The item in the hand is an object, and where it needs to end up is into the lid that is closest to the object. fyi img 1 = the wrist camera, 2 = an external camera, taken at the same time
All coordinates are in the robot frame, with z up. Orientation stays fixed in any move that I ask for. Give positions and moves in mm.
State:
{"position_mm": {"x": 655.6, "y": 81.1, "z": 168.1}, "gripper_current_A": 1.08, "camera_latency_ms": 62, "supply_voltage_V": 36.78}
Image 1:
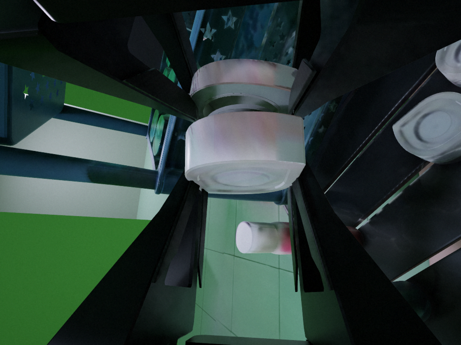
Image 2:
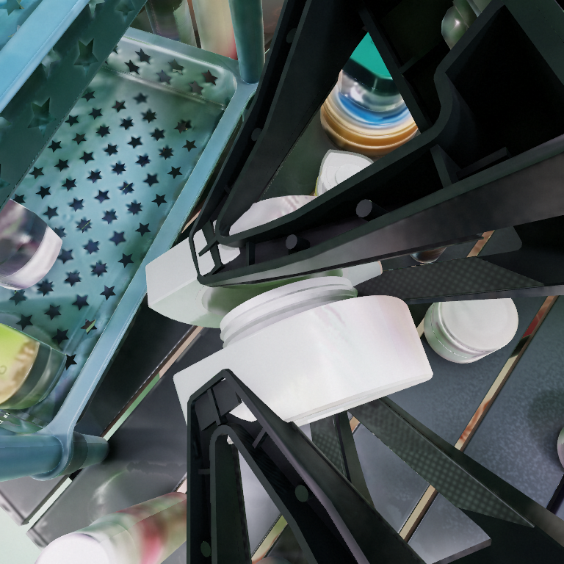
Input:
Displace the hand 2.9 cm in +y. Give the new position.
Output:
{"x": 655.6, "y": 110.1, "z": 168.1}
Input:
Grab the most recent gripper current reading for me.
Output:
1.08 A
